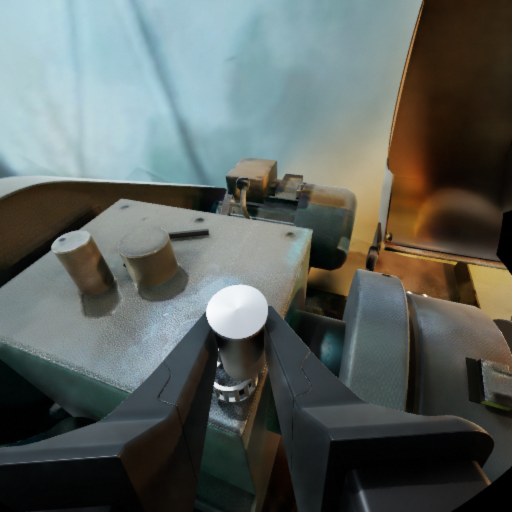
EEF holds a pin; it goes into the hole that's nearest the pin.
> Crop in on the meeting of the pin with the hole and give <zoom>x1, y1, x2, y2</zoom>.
<zoom>180, 260, 330, 410</zoom>
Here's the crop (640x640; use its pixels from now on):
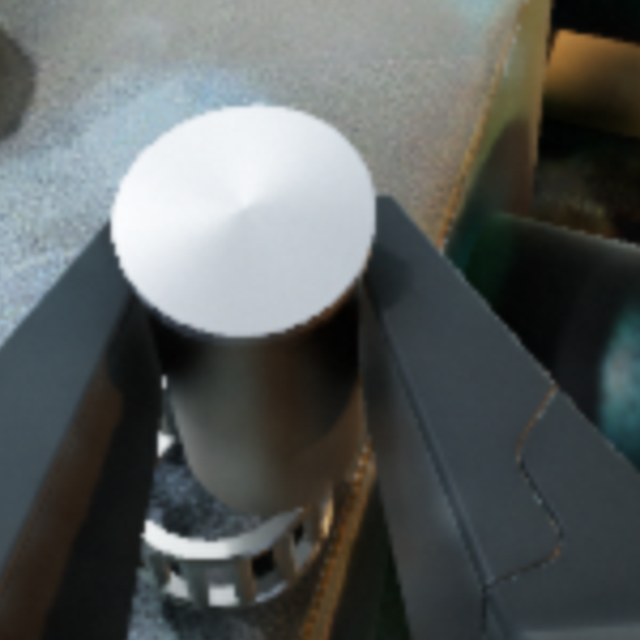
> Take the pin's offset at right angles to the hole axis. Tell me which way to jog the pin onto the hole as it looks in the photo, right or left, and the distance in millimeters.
Left, 6.6 millimeters
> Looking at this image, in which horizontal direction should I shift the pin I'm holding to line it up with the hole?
To the left.
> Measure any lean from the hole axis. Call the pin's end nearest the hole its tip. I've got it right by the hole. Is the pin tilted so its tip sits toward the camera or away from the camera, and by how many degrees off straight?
Tip away from the camera, 8°
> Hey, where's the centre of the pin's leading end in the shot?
(271, 424)
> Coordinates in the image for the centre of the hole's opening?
(215, 449)
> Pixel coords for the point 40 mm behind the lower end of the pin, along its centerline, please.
(248, 244)
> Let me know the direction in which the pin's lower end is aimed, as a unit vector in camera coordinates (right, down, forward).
[0.02, 0.66, 0.75]
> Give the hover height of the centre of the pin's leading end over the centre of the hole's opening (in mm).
2.0 mm
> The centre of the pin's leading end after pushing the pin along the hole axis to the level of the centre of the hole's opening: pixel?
(273, 433)
